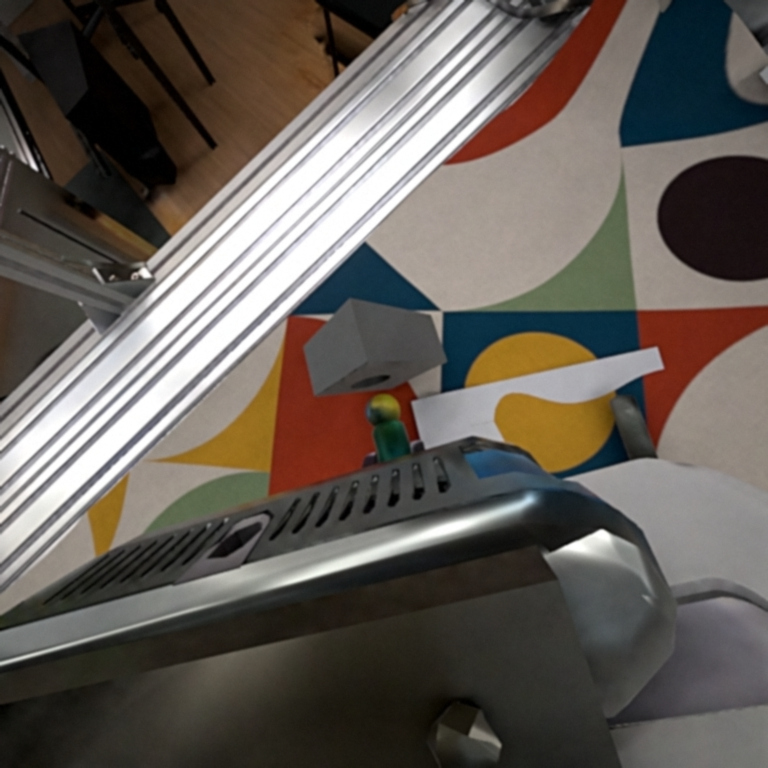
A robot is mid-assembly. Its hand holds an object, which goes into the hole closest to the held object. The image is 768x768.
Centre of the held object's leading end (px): [378, 395]
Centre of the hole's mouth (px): [370, 382]
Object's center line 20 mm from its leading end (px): [385, 420]
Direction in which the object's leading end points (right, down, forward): [-0.28, -0.91, 0.31]
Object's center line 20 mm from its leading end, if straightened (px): [385, 420]
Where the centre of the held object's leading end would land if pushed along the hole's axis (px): [374, 381]

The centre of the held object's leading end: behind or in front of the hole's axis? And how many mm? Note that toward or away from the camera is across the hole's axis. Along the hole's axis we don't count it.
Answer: Can't tell exactly from this view: probably between 9.0 mm in front and 6.0 mm behind. A closer look or another angle would help.

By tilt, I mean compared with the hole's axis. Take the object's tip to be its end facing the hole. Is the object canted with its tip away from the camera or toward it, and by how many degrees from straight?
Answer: Tip away from the camera, 7°

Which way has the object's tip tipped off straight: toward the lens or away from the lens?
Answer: Away from the lens, by 7°.

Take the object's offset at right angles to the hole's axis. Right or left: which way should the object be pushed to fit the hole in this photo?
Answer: It should be pushed to the left.

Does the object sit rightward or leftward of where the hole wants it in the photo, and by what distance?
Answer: Rightward, 2.7 mm

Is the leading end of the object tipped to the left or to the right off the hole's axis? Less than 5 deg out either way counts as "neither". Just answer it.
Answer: neither

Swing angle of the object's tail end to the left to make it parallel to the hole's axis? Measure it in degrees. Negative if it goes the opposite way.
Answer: 1
